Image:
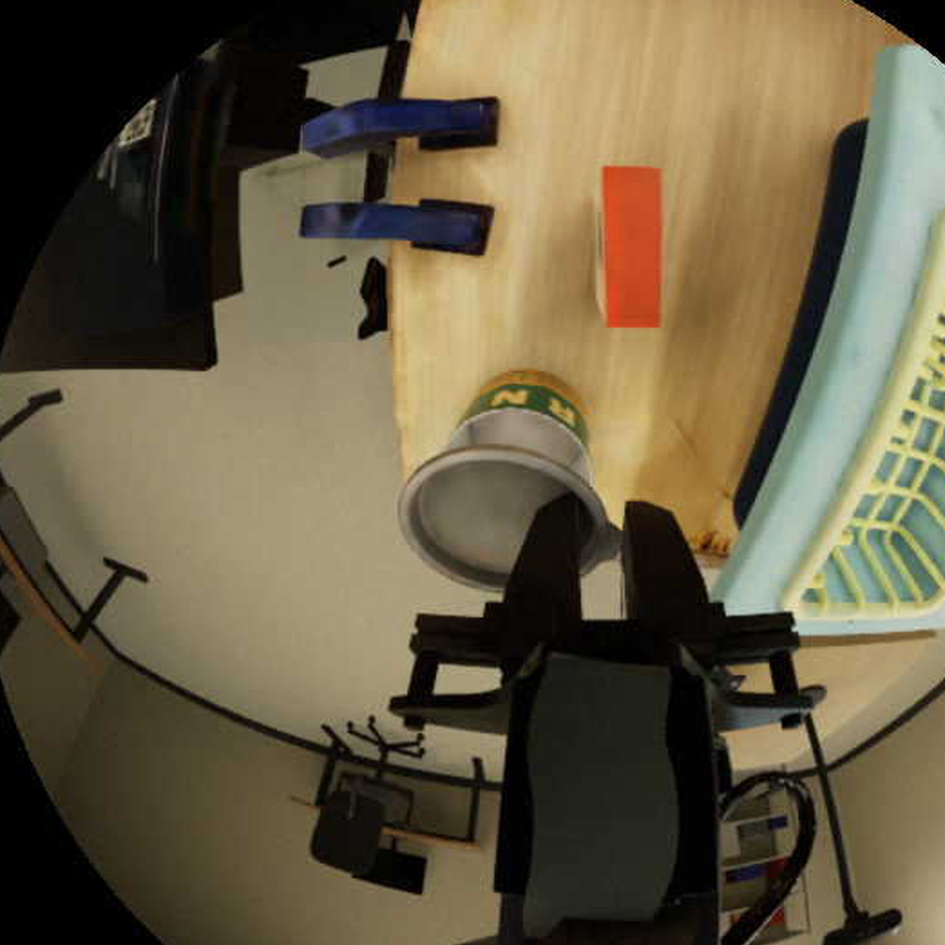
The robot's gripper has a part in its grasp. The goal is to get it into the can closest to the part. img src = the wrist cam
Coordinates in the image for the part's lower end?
(504, 516)
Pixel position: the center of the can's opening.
(515, 480)
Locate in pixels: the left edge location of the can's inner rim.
(442, 463)
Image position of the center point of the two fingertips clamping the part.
(600, 519)
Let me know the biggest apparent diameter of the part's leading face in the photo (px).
178 px
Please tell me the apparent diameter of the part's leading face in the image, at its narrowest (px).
124 px
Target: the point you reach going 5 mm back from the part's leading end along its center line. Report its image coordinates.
(502, 528)
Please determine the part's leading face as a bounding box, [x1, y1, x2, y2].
[418, 443, 595, 569]
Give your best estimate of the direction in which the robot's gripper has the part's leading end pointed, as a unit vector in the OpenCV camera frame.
[0.03, -0.72, 0.69]
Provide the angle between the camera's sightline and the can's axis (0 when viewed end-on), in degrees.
34.2°
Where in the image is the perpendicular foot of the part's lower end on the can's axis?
(501, 540)
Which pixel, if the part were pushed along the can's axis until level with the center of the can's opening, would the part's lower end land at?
(518, 458)
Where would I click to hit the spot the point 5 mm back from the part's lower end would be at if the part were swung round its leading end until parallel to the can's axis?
(502, 526)
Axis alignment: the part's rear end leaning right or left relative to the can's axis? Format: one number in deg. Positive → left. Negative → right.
-1.5
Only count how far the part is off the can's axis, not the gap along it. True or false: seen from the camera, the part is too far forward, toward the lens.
True
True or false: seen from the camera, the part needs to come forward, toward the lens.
False
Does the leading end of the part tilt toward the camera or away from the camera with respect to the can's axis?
Toward
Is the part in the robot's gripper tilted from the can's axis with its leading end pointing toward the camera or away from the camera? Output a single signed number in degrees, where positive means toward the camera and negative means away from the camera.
+7.8
